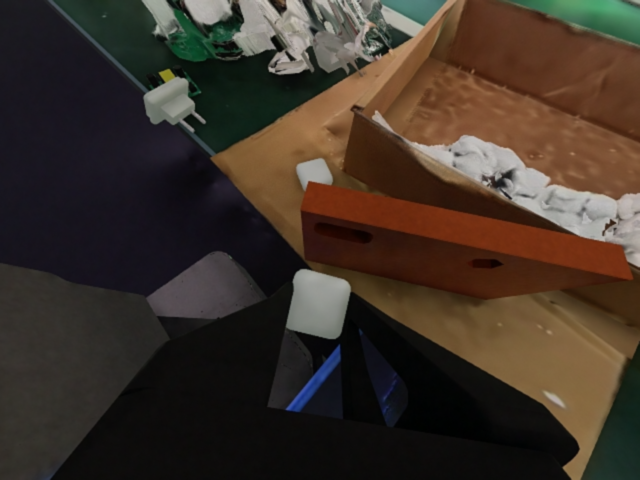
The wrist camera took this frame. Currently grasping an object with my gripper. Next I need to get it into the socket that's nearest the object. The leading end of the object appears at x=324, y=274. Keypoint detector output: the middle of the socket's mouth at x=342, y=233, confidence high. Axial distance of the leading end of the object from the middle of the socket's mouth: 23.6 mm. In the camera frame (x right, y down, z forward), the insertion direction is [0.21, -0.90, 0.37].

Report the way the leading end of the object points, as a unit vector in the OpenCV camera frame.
[0.25, -0.95, 0.19]

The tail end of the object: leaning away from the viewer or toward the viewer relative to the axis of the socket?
away

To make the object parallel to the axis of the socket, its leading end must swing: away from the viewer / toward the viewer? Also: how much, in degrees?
10.8° away

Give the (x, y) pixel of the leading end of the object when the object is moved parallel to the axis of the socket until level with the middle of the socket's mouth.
x=333, y=234

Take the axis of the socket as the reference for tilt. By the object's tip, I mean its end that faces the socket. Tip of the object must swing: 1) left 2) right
1

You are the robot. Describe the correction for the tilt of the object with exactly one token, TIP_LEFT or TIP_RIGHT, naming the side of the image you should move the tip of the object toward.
TIP_LEFT

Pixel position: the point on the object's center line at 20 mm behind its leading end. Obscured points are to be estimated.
x=314, y=312

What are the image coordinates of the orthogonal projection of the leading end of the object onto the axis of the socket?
x=334, y=274

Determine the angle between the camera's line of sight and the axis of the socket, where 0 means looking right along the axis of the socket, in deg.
65.3

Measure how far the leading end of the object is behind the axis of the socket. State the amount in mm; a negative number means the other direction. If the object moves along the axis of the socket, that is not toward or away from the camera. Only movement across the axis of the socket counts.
3

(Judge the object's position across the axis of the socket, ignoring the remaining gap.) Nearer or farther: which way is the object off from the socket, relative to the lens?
Farther

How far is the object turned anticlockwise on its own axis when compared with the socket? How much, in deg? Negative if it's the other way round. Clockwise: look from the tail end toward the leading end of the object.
-8.9
